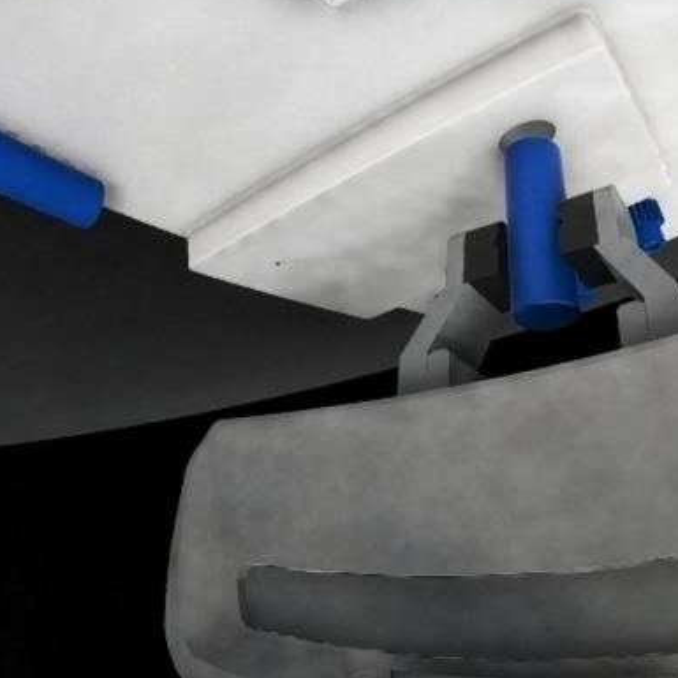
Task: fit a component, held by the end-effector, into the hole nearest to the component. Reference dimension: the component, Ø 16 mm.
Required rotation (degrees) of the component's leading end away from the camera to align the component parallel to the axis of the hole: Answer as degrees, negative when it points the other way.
-12

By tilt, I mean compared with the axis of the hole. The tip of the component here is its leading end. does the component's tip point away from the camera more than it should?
yes

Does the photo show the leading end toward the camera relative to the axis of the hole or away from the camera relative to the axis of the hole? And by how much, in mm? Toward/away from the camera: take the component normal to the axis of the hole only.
0.4 mm toward
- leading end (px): (531, 155)
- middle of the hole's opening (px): (527, 138)
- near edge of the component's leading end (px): (526, 136)
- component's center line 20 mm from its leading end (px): (537, 214)
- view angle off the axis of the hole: 59°
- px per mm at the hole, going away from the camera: 1.8
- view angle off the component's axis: 50°
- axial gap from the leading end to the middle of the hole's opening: 5.8 mm
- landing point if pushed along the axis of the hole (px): (525, 138)
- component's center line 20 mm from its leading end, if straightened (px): (554, 218)
